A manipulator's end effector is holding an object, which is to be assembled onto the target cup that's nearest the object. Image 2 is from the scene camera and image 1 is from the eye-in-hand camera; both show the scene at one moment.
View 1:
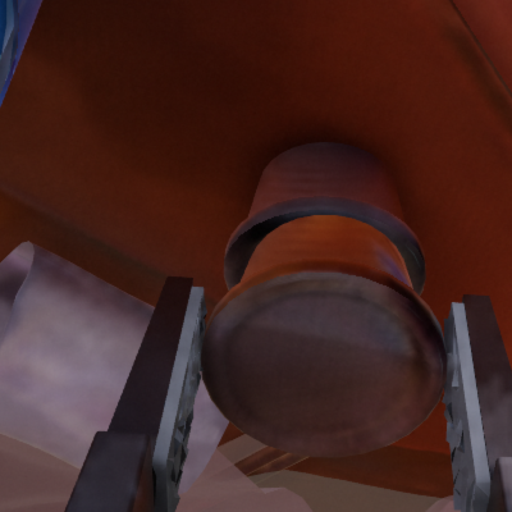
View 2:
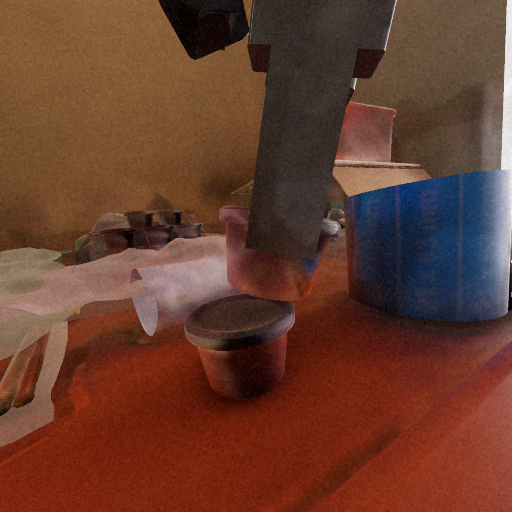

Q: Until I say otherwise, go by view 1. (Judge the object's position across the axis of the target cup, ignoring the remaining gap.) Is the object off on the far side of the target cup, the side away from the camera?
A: No
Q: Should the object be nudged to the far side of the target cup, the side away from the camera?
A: Yes
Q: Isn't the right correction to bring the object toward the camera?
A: No
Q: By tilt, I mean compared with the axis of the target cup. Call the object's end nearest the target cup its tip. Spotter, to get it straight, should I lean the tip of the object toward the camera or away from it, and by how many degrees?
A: Toward the camera, 14°
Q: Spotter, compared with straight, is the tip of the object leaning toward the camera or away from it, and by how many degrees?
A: Away from the camera, 14°
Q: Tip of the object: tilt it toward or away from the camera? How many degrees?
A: Toward, 14°
